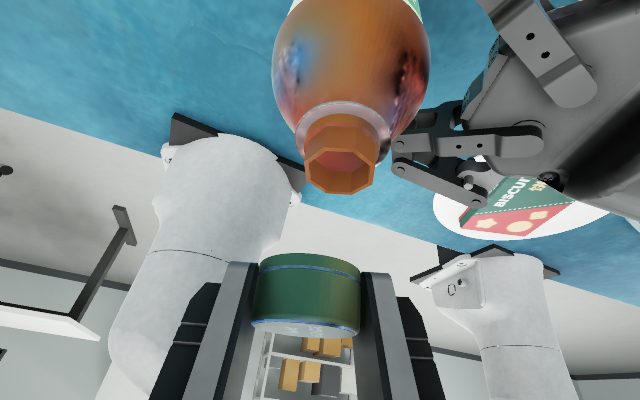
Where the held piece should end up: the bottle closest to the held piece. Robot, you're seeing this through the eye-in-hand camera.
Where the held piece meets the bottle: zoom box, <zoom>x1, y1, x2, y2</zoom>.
<zoom>160, 90, 470, 400</zoom>
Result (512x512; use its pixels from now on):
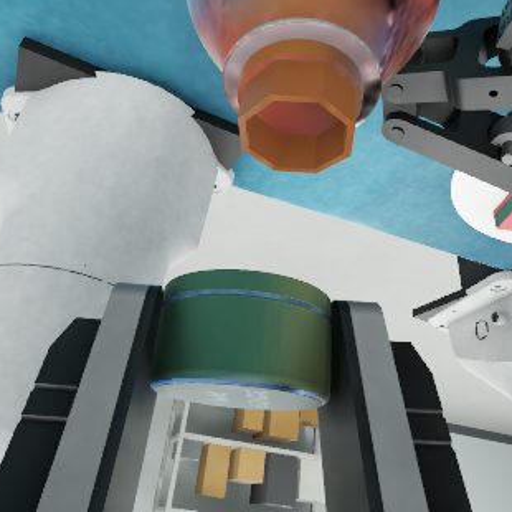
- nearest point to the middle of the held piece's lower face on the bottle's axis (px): [283, 279]
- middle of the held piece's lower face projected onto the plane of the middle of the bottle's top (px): [265, 165]
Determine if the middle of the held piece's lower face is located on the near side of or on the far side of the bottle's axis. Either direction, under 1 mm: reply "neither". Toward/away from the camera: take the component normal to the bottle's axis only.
far side
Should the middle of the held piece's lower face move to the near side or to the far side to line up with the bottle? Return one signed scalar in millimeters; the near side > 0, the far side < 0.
9.7
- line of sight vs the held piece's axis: 72°
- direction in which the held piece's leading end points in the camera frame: [0.08, -0.85, 0.52]
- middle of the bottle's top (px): [295, 137]
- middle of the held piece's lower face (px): [247, 299]
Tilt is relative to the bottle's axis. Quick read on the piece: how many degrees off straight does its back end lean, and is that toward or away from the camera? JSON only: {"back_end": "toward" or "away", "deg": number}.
{"back_end": "away", "deg": 4}
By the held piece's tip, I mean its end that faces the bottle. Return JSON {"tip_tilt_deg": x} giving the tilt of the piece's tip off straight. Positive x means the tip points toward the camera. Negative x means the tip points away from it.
{"tip_tilt_deg": 4}
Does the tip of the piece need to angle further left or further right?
Further right
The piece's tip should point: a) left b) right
b
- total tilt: 5°
